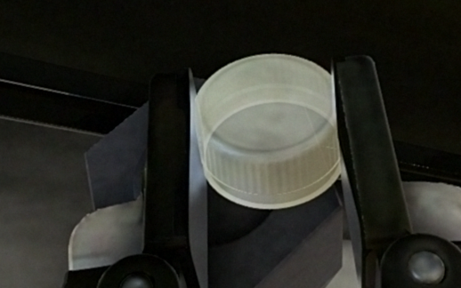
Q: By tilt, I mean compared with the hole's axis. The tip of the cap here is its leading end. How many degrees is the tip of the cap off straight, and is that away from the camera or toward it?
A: 10.2°, toward the camera
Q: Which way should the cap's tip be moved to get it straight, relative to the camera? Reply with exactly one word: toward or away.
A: away
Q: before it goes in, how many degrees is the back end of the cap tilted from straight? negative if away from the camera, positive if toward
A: -10.2°
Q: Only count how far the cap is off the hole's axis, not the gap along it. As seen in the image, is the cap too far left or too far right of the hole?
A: Too far right
